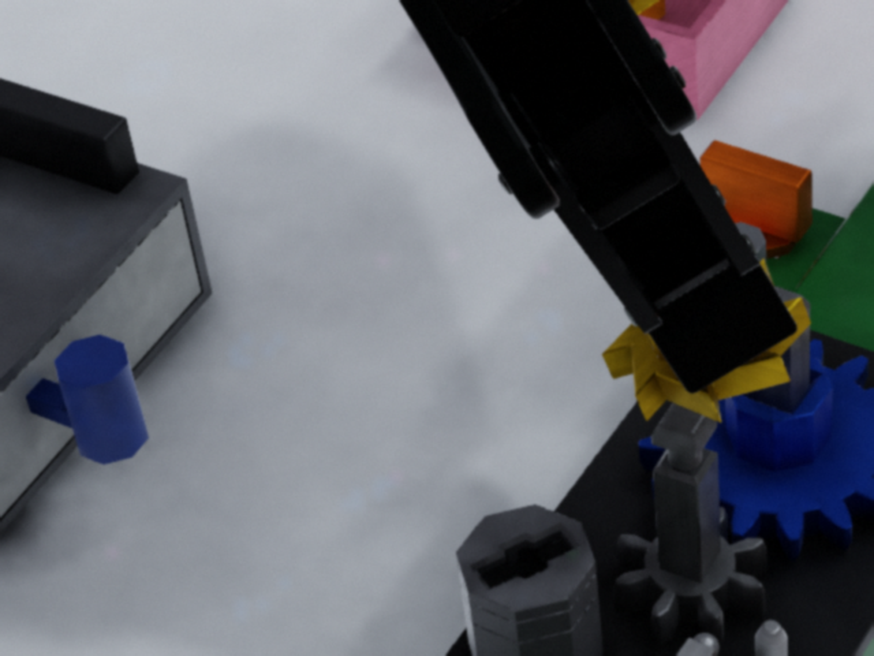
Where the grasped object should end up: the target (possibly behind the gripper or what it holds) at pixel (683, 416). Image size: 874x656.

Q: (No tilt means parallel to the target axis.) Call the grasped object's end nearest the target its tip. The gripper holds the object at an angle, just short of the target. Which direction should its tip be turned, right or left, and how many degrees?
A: Left, 15 degrees

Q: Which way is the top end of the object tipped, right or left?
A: It's tipped left.

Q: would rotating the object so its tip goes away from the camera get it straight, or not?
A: yes

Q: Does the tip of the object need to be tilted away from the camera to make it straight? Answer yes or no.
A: yes

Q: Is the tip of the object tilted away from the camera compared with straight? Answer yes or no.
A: no

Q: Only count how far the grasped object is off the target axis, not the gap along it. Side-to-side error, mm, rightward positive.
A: 5 mm

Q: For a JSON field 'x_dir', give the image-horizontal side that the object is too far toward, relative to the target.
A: right

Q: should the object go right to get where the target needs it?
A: no
